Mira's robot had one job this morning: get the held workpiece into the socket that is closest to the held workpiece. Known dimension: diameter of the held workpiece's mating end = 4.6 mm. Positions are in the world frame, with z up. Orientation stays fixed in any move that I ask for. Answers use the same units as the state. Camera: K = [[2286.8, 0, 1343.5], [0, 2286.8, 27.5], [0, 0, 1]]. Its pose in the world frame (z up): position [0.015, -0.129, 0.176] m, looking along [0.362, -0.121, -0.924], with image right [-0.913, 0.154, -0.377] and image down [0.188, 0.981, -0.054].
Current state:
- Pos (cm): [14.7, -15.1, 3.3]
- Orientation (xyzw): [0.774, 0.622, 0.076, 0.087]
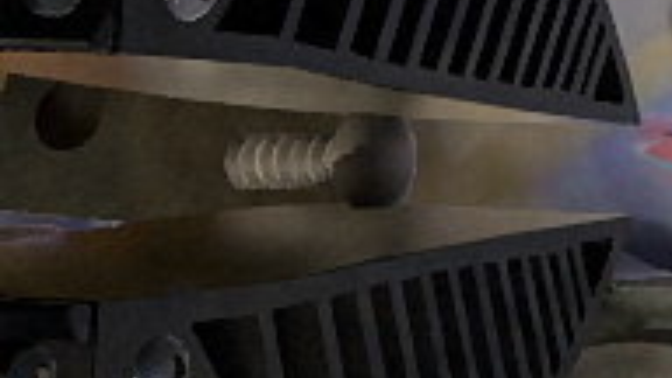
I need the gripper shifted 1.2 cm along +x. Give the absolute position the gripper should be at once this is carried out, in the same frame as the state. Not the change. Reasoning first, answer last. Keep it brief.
Now at [14.7, -15.1, 3.3]
Move by [1.2, 0.0, 0.0]
x: 14.7 + 1.2 = 15.9
y: -15.1 + 0.0 = -15.1
z: 3.3 + 0.0 = 3.3
Answer: [15.9, -15.1, 3.3]
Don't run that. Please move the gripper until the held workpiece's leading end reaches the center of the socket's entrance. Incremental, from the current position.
[1.8, -0.7, -0.1]
